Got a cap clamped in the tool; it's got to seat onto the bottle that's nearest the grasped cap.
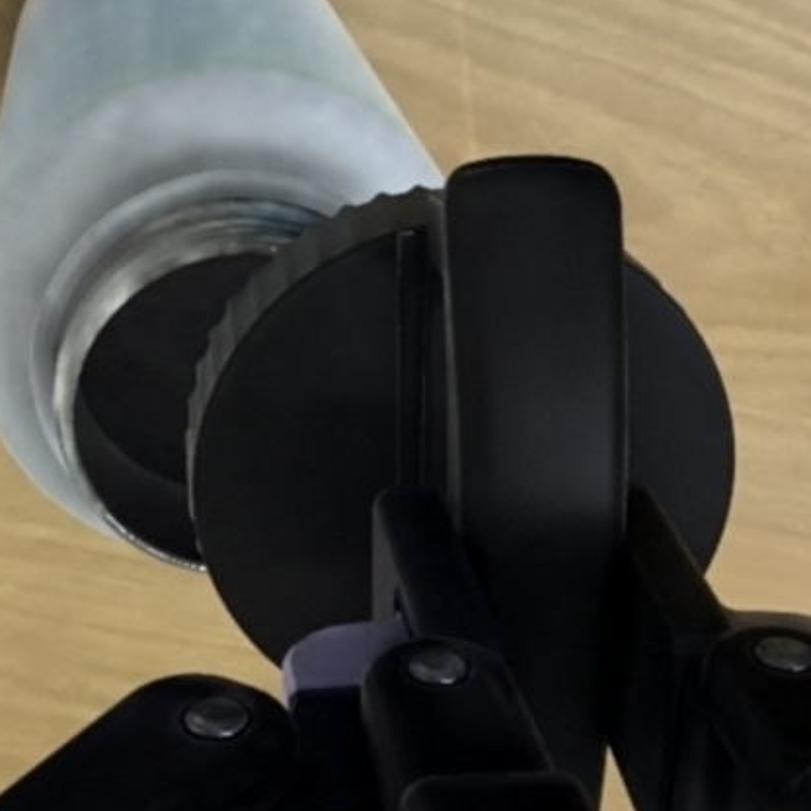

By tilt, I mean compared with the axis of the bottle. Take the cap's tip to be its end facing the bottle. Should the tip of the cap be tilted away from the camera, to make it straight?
No

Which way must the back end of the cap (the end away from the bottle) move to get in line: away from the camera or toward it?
Away from the camera

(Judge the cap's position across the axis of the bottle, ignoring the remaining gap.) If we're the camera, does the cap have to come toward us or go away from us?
away from us

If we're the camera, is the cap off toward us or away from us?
toward us

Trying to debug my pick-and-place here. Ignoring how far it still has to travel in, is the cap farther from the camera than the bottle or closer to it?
Closer

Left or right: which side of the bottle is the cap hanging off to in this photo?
right
